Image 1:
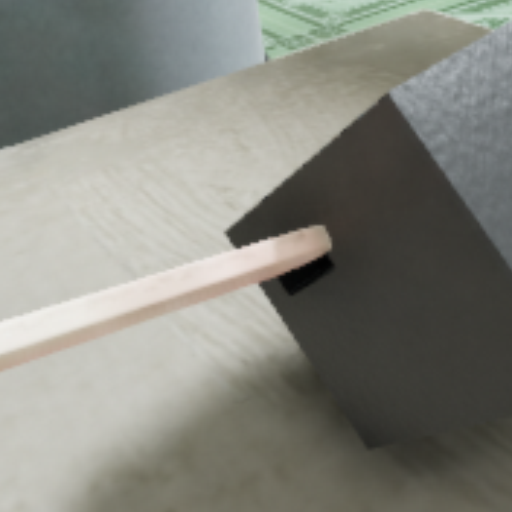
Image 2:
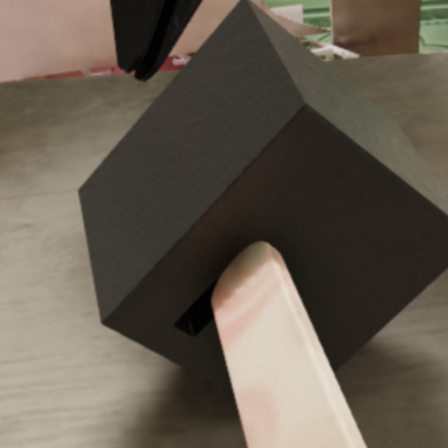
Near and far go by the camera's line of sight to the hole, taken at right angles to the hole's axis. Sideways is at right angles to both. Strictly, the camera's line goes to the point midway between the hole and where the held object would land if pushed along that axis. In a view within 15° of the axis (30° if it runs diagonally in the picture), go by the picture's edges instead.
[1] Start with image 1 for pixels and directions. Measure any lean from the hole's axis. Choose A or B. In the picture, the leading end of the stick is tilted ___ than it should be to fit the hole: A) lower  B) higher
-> A

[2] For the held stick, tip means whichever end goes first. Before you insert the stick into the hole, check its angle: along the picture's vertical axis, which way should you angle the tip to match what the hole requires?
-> Up

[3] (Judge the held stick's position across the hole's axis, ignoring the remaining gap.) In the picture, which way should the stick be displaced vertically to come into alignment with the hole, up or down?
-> Down

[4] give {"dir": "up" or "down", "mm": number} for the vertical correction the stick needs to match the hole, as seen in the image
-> {"dir": "down", "mm": 2.0}

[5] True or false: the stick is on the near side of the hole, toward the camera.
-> True

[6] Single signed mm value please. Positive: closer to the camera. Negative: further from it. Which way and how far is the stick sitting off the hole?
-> 9.7

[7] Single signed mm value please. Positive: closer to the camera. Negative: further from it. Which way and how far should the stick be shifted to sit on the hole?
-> -9.7

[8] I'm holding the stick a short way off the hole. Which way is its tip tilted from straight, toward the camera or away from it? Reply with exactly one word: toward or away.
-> away

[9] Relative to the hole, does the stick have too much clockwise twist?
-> Yes.
